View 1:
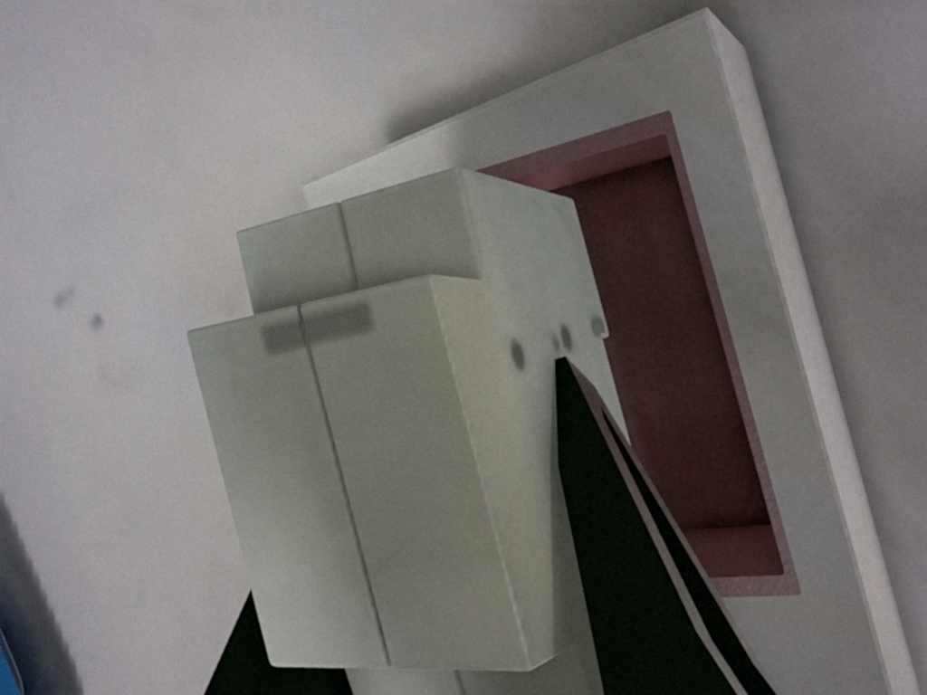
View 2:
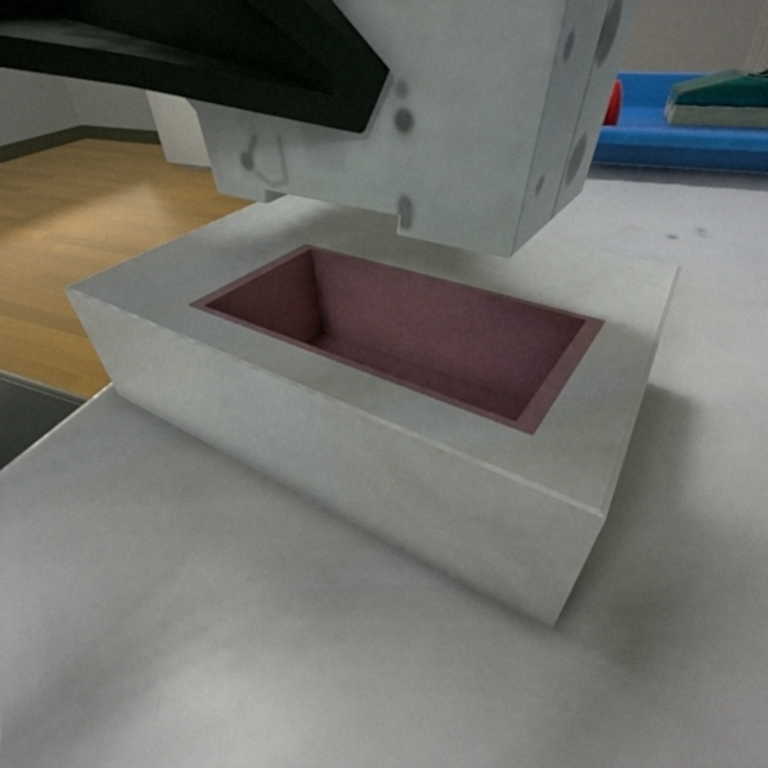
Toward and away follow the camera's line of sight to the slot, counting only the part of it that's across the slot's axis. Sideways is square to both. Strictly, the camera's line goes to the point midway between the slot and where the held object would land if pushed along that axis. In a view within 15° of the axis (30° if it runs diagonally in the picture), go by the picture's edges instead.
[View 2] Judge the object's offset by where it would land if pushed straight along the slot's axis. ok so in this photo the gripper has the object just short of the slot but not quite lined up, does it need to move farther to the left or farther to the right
farther to the left
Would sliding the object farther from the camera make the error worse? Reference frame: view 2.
Yes
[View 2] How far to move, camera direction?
8.9 mm toward the camera.
